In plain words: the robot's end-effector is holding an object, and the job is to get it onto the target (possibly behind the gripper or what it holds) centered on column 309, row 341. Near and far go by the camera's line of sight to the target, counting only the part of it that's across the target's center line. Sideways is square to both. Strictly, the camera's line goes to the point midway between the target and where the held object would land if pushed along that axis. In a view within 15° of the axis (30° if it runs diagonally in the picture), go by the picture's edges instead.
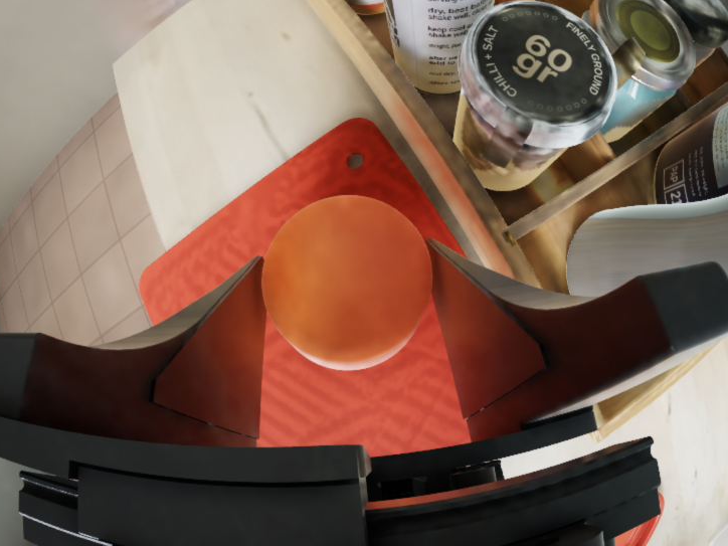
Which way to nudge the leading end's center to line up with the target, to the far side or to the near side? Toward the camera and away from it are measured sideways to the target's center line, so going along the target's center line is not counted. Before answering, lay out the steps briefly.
Leading end at (348, 293), target at (309, 341)
Gap along the axis ≈ 13.6 mm
Pushed straight on, it lands at (353, 292)
Its miss has a component of 58.6 px to the near side
Scale that way ≈ 1.83 px/mm
Offset = 58.6 / 1.83 = 32.0 mm
Answer: far side
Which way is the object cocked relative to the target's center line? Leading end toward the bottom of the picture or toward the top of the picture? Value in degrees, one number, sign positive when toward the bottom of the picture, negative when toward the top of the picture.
9
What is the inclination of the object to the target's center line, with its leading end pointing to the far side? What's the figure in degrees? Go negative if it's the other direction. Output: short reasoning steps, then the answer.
Leading end at (348, 293)
30 mm back along its center line: (342, 279)
If it were straight, that would be at (333, 295)
The difference has a component of 13.4 px to the near side
At about 2.42 px/mm, that's 13.4 / 2.42 = 5.5 mm
Its tail end leans asin(5.5 / 30) = 11° that way, so its leading end points to the far side
Answer: 11
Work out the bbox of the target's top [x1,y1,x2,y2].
[132, 107, 549, 528]
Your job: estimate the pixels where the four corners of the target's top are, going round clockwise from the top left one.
(132, 278), (365, 107), (549, 400), (271, 528)
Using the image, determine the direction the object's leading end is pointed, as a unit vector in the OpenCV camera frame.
[0.06, 0.28, 0.96]
